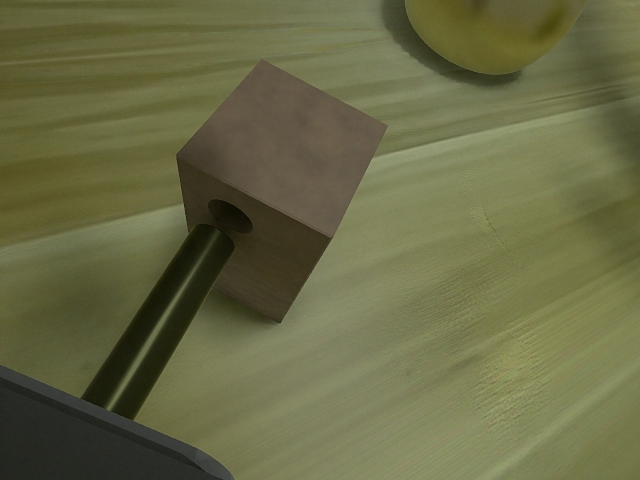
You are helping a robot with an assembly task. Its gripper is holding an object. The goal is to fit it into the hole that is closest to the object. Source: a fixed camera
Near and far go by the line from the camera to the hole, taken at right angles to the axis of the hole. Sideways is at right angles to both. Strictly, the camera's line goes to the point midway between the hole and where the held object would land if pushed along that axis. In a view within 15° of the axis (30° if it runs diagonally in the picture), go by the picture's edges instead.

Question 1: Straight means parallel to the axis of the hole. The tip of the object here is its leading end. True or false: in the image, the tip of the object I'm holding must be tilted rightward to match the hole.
True

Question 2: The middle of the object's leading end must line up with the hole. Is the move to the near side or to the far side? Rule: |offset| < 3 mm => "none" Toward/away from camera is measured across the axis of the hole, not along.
Near side

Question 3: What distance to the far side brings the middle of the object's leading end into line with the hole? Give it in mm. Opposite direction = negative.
-10

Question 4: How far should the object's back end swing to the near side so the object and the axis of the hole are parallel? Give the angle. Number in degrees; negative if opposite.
-5

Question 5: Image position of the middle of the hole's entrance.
(230, 217)

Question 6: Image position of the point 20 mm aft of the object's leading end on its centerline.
(179, 294)

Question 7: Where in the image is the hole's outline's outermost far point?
(224, 225)

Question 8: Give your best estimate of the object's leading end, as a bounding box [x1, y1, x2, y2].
[193, 221, 236, 251]

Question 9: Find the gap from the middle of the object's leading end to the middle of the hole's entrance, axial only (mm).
3

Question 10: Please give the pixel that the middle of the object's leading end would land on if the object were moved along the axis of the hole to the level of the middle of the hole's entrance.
(220, 228)

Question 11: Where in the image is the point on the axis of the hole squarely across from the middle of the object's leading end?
(224, 225)
